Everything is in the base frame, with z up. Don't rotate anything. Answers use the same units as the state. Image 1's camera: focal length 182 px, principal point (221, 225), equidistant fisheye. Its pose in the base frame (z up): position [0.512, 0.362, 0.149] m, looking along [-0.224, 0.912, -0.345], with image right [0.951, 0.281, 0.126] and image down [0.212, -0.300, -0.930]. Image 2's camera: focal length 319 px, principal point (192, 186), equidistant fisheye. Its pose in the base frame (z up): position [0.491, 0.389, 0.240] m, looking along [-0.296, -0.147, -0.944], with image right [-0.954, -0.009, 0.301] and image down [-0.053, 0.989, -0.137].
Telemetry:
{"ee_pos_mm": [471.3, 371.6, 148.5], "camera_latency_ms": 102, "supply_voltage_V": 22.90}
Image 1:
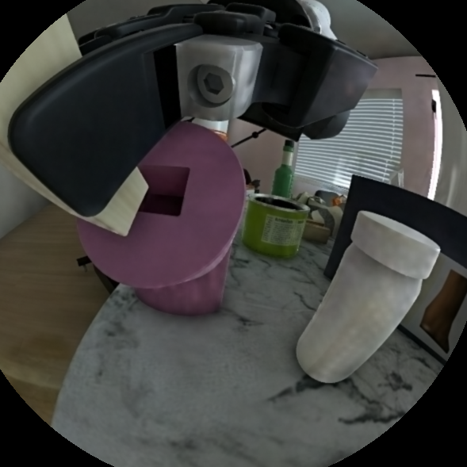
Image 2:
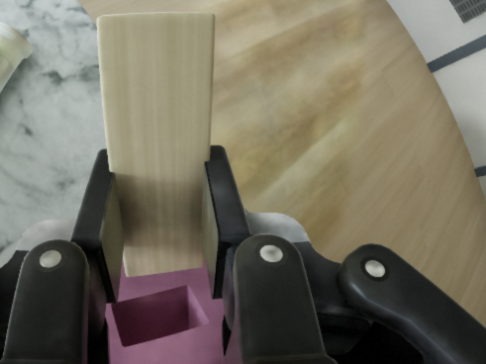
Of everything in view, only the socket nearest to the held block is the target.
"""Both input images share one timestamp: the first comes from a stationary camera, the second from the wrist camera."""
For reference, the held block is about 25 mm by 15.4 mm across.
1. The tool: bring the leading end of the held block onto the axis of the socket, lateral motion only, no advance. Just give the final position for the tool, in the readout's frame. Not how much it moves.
[475.4, 379.3, 158.0]
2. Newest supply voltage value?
22.90 V
